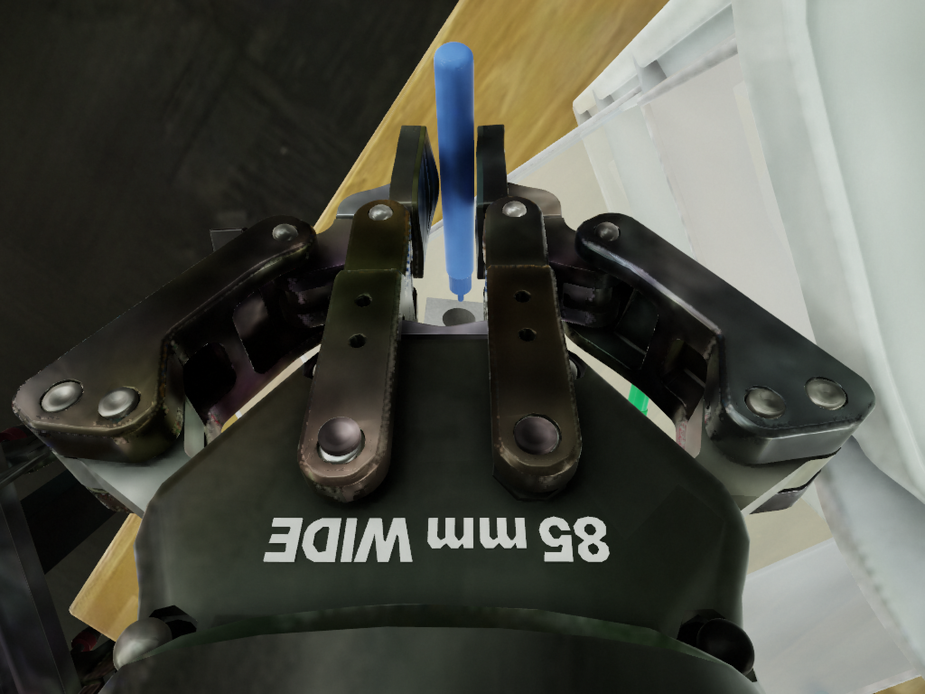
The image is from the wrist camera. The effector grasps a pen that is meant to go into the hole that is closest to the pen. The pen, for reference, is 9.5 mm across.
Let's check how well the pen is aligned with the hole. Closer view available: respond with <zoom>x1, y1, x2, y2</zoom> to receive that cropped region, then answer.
<zoom>380, 200, 550, 370</zoom>
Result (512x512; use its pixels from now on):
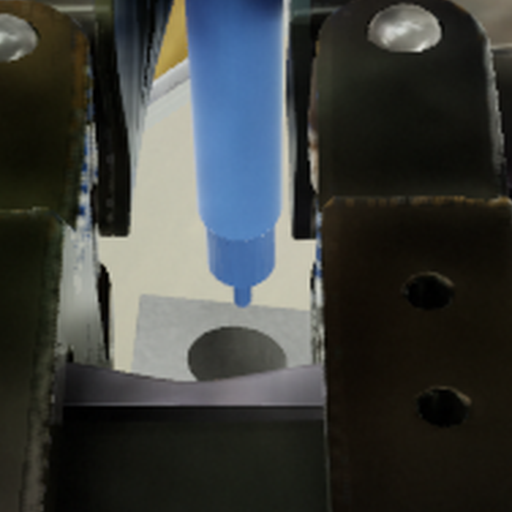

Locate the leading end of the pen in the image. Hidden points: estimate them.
[242, 303]

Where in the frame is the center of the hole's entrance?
[237, 361]

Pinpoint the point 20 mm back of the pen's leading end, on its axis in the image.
[239, 206]

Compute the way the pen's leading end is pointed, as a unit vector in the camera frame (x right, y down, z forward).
[0.01, 0.47, 0.88]

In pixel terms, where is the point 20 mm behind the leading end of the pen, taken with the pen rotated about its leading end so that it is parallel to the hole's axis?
[259, 174]

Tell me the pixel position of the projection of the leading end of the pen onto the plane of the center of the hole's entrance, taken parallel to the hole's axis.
[237, 345]

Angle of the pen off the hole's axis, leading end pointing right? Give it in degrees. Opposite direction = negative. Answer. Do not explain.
+5

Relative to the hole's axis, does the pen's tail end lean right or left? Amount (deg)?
5° left

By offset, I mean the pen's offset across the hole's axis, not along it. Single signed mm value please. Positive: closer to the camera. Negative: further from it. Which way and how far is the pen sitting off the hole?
-2.8

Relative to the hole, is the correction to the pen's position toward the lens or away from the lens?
Toward the lens

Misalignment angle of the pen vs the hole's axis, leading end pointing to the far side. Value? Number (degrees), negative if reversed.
+15

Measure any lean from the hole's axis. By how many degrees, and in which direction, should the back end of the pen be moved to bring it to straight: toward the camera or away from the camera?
15°, away from the camera

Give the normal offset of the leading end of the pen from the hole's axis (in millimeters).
2.8
